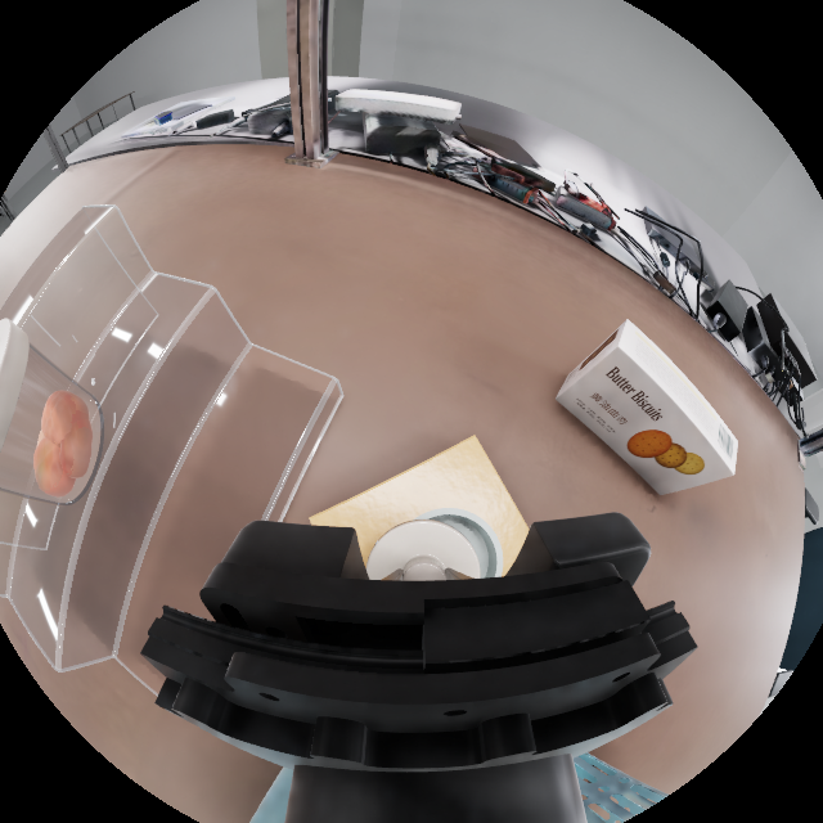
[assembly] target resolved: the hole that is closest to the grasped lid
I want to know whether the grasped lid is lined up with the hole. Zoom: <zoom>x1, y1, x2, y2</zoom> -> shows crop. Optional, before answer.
<zoom>250, 370, 560, 680</zoom>
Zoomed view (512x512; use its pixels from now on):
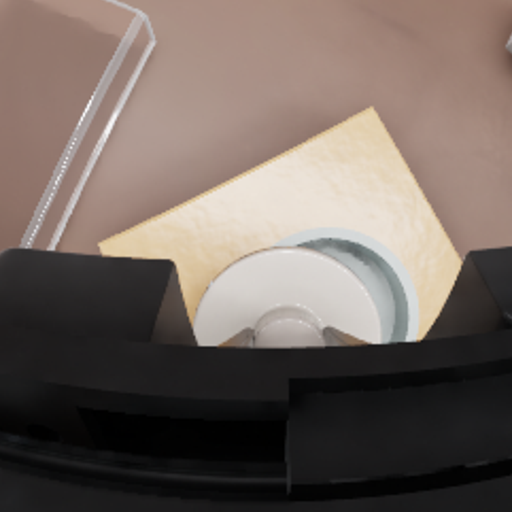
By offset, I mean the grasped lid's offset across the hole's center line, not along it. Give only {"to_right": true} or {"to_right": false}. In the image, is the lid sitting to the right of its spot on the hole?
{"to_right": false}
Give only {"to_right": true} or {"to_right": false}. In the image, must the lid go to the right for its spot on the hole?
{"to_right": true}
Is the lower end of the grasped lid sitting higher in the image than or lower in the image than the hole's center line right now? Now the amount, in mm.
2.2 mm lower
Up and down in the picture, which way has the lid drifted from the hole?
Down
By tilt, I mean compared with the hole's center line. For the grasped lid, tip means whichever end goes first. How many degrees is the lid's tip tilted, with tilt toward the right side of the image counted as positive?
7°
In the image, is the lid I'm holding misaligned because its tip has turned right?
Yes
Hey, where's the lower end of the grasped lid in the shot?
(286, 337)
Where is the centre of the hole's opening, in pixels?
(329, 320)
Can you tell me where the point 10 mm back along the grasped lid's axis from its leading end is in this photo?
(287, 342)
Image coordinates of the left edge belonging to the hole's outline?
(243, 322)
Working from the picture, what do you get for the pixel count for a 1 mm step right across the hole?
2.6
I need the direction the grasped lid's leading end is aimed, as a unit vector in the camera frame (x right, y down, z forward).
[0.01, 0.34, 0.94]
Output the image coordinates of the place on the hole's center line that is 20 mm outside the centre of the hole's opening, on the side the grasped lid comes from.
(342, 326)
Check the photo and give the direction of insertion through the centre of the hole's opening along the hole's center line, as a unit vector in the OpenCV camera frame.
[-0.11, 0.36, 0.92]
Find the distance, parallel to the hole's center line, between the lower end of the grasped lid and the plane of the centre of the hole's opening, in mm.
Hard to tell when looking along the axis: roughly 19 to 40 mm. A side view would help.
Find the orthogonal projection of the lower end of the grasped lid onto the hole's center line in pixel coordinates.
(346, 328)
